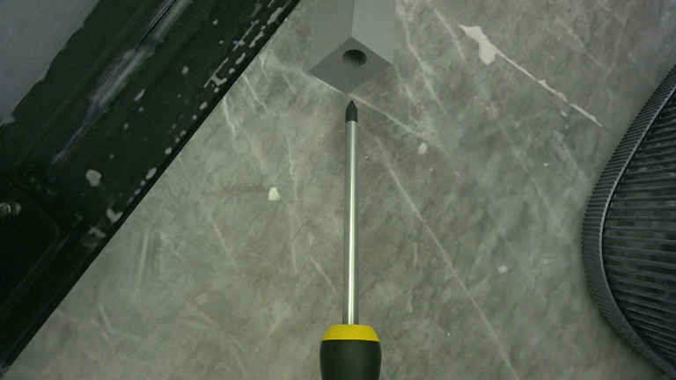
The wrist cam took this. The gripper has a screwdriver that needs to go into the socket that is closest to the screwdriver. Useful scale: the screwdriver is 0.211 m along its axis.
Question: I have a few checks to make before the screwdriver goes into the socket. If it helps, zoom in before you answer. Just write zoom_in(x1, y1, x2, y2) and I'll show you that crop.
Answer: zoom_in(270, 0, 410, 140)
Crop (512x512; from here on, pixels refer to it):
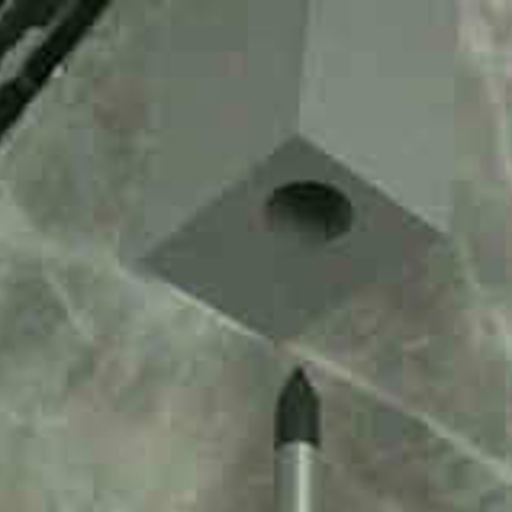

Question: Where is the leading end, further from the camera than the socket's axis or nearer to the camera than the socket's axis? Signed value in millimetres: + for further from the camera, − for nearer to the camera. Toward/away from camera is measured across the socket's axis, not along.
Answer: 7

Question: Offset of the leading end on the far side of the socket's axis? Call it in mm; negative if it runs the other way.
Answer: 7

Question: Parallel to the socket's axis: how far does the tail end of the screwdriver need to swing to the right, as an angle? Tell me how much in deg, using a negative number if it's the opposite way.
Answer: -4

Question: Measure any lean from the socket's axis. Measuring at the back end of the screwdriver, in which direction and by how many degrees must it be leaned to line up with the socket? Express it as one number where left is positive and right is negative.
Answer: +4°

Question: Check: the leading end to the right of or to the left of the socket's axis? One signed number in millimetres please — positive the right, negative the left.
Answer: 1
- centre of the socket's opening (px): (308, 214)
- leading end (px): (298, 368)
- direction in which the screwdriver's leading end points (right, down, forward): [0.02, -0.90, 0.44]

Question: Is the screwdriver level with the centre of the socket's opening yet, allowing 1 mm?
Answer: no
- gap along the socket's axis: 19 mm
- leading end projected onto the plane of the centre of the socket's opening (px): (309, 248)
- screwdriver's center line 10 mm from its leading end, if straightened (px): (292, 434)
